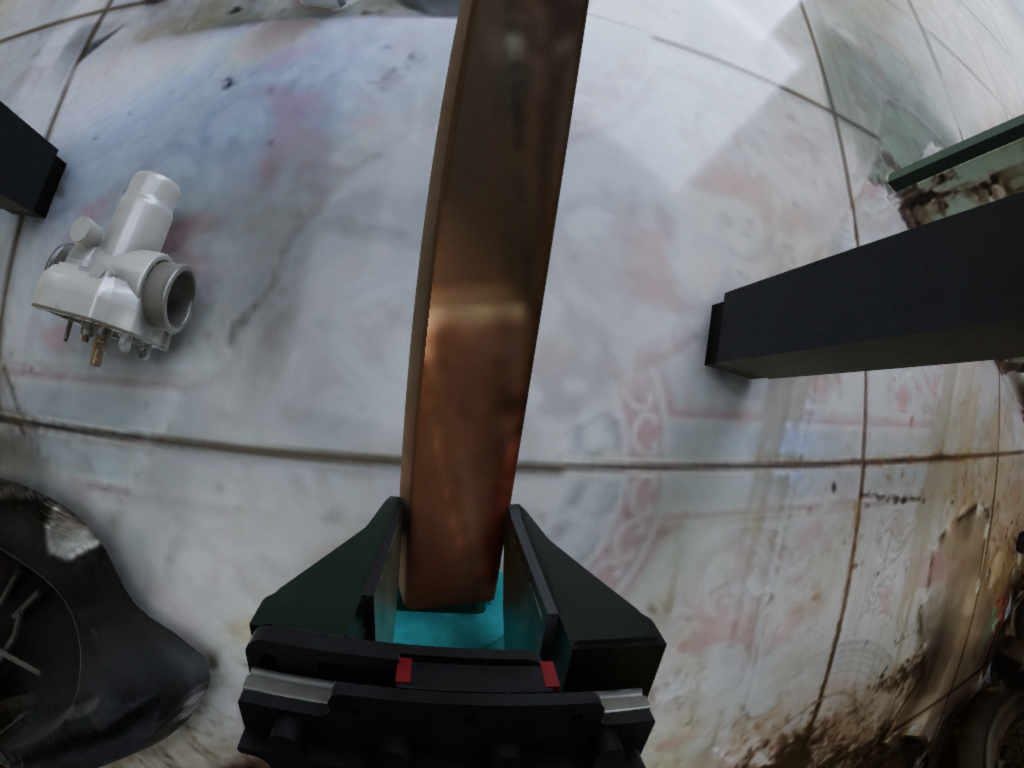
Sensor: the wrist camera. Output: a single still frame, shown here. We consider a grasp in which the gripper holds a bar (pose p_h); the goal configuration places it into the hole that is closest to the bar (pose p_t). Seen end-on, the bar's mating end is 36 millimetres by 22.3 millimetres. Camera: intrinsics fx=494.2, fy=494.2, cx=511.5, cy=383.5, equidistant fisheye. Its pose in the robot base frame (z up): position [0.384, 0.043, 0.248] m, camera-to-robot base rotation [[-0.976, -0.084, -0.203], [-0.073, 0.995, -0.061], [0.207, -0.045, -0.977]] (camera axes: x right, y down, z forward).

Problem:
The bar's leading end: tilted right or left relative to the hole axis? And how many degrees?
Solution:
0 deg
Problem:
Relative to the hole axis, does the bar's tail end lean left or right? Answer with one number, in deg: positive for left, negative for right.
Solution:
0
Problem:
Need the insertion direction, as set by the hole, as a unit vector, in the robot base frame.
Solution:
[0.00, 0.94, -0.33]
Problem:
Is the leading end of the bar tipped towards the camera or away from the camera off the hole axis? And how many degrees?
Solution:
1 deg away
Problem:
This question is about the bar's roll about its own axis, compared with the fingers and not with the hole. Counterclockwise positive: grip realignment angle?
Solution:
-15°
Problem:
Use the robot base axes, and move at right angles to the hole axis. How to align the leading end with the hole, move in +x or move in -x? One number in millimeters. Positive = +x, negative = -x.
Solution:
2.7
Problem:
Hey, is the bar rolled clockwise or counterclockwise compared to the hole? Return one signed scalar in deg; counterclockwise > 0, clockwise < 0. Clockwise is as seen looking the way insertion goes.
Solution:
12
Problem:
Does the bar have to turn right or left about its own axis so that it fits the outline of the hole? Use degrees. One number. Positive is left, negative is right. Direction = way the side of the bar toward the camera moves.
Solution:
12
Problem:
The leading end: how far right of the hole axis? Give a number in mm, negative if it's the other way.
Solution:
2.7
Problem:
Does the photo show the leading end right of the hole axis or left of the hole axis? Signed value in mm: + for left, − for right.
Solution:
-2.7
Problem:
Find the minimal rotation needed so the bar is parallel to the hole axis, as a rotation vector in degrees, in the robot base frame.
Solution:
[1, 0, 0]
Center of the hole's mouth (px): (437, 593)
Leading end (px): (445, 587)
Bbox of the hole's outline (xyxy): [389, 572, 486, 614]
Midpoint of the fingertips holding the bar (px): (454, 534)
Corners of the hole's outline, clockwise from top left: (392, 572), (480, 577), (486, 614), (389, 610)
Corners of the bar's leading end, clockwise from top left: (395, 572), (479, 565), (497, 600), (405, 610)
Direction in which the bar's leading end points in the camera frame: [-0.14, 0.95, 0.29]
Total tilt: 1 deg
